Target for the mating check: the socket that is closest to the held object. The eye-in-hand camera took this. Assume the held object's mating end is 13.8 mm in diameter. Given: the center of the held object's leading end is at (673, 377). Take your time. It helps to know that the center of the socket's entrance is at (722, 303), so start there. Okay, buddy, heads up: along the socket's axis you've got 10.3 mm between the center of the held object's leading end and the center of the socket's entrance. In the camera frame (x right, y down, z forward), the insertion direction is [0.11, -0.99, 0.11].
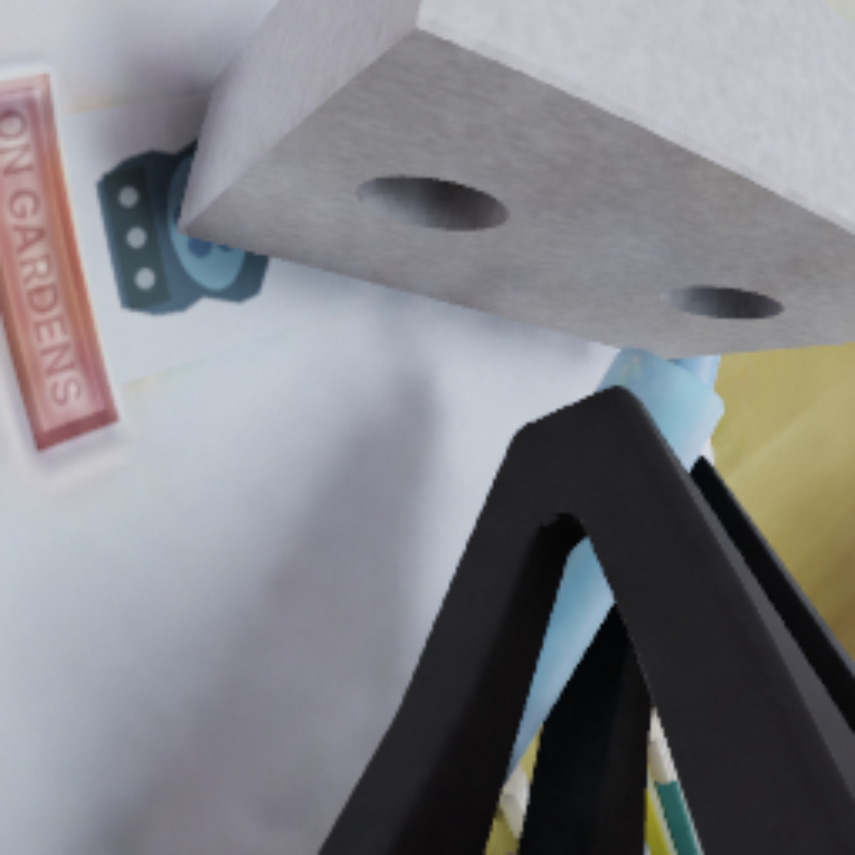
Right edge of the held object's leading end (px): (726, 407)
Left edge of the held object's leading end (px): (621, 348)
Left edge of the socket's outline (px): (660, 297)
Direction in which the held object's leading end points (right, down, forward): [0.50, -0.85, 0.16]
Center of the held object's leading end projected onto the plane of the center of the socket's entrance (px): (682, 290)

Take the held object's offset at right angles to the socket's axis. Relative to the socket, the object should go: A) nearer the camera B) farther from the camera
B

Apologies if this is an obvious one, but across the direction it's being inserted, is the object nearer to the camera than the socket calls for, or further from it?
nearer

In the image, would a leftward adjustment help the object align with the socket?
No

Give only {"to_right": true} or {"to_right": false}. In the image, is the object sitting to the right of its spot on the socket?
{"to_right": false}

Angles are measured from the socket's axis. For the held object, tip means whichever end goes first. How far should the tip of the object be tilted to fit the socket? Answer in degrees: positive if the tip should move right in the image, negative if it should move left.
-24°

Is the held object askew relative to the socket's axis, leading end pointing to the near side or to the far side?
Far side

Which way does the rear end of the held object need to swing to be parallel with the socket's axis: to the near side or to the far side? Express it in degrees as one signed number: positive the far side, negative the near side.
+4
